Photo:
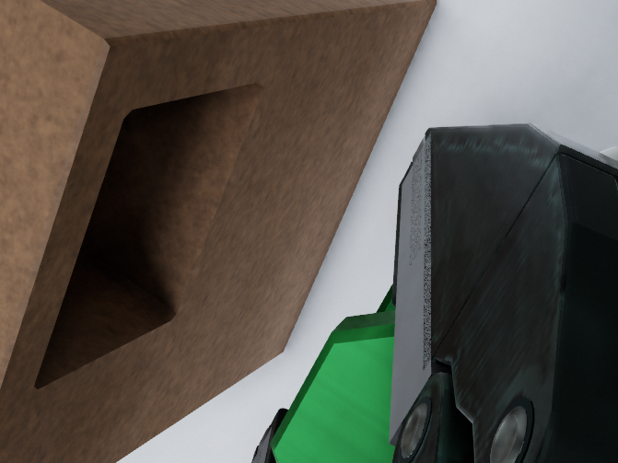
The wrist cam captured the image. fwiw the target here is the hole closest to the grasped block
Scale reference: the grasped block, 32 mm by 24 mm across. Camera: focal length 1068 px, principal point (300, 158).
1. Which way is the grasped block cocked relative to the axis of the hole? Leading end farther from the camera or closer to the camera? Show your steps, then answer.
Leading end at (350, 336)
10 mm back along its center line: (436, 396)
If it were straight, that would be at (437, 394)
The difference has a component of 1.8 px farther from the camera
At about 1.52 px/mm, that's 1.8 / 1.52 = 1.2 mm
Its back end leans asin(1.2 / 10) = 7° that way, so its leading end points closer to the camera
Final answer: Closer
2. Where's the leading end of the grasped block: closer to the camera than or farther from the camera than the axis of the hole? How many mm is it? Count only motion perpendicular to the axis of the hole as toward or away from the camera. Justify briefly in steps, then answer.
Leading end at (350, 336), hole at (154, 230)
Gap along the axis ≈ 24.5 mm
Pushed straight in, it lands at (159, 209)
Its miss has a component of 6.8 px closer to the camera
Scale that way ≈ 4.06 px/mm
Offset = 6.8 / 4.06 = 1.7 mm
Final answer: Closer, 1.7 mm
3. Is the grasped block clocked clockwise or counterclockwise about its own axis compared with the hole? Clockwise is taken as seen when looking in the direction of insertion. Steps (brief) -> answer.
Across its leading end, its midline runs from (315, 397) to (387, 270)
Matched to the hole, that would run from (313, 400) to (389, 268)
So it's rolled about 4° counterclockwise
Final answer: Counterclockwise
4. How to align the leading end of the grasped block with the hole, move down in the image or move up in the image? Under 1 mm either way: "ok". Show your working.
Leading end at (350, 336), hole at (154, 230)
Gap along the axis ≈ 24.5 mm
Pushed straight in, it lands at (159, 209)
Its miss has a component of 20.1 px up in the image
Scale that way ≈ 9.52 px/mm
Offset = 20.1 / 9.52 = 2.1 mm
Final answer: Down
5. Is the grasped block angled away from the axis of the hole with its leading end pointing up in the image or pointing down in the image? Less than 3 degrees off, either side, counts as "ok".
ok
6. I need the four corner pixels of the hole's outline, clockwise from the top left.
(126, 110), (266, 80), (174, 318), (31, 392)
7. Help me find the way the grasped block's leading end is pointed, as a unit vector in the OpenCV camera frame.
[-0.81, -0.53, 0.24]
